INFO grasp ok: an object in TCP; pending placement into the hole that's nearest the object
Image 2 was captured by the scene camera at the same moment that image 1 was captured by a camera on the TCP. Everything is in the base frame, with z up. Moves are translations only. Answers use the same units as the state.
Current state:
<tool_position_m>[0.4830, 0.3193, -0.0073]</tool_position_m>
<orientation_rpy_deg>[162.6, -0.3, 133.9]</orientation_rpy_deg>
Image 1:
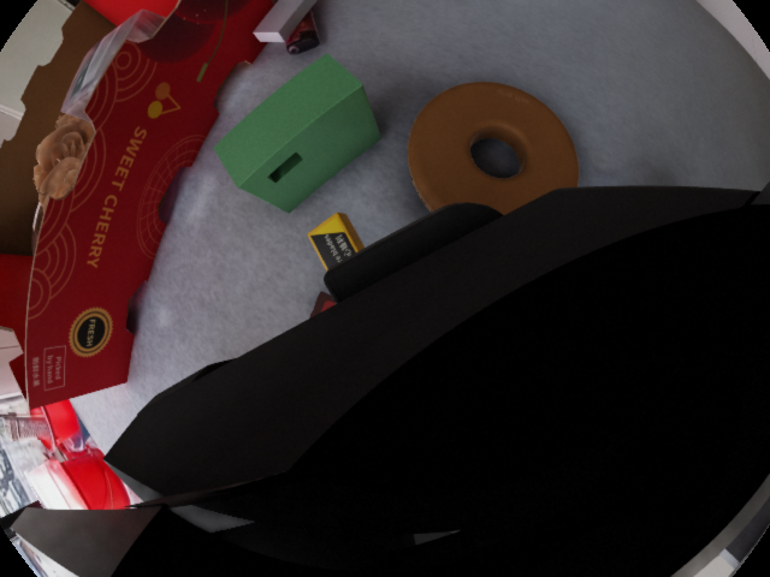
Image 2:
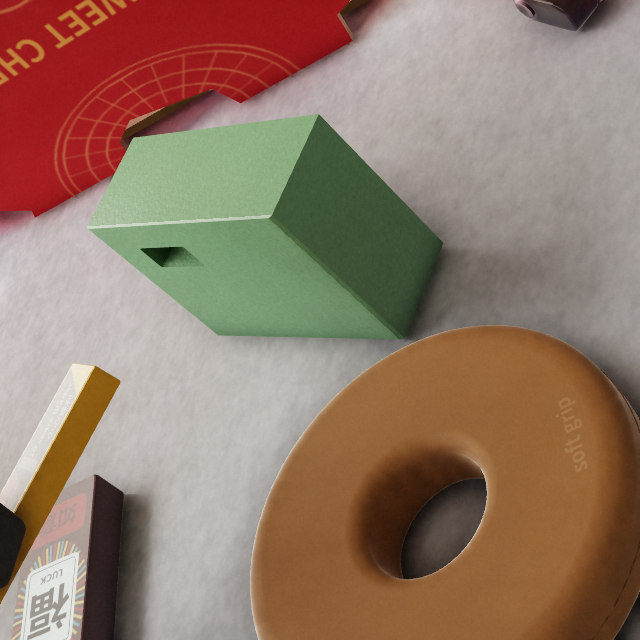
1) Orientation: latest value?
[162.6, -0.3, 133.9]
